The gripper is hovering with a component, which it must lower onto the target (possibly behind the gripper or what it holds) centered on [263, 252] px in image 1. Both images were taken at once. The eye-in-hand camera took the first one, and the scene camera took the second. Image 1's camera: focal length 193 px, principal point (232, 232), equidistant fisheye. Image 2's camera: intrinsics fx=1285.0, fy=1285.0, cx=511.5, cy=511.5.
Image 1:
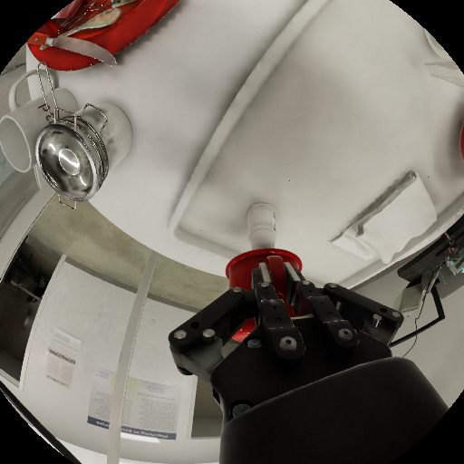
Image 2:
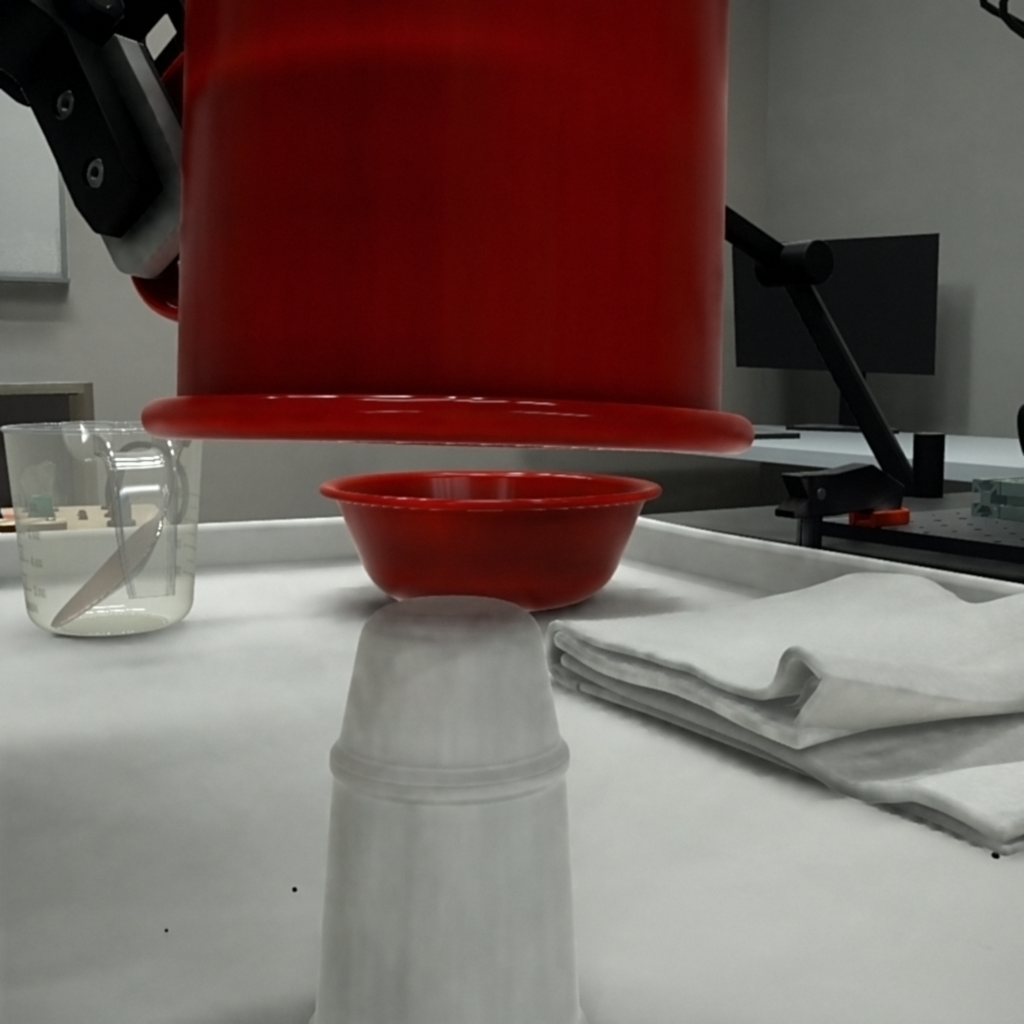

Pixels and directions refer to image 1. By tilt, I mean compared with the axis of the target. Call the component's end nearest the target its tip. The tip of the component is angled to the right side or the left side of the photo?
It is angled to the left side.

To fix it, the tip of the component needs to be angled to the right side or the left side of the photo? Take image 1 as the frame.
It needs to be angled to the right side.

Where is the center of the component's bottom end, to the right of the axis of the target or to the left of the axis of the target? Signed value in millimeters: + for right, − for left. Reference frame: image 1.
+0.1

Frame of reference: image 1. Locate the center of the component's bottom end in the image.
(263, 269)

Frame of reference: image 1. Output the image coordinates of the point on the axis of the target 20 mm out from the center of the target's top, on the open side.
(263, 266)

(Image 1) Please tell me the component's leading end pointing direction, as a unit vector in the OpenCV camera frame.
[0.01, -0.75, 0.66]

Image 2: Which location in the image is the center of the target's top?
(450, 605)

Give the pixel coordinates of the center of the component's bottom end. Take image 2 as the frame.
(450, 447)

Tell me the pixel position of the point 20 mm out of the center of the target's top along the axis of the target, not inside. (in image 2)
(450, 477)

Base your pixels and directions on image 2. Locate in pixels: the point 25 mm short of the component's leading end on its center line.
(454, 284)

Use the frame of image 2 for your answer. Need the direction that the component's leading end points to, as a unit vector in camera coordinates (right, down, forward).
[-0.03, 1.00, 0.05]

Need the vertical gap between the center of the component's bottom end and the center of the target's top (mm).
24.6

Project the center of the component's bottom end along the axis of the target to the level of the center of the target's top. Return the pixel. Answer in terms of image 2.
(450, 605)

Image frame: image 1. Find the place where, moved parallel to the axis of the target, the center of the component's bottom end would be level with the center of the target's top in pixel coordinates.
(263, 252)
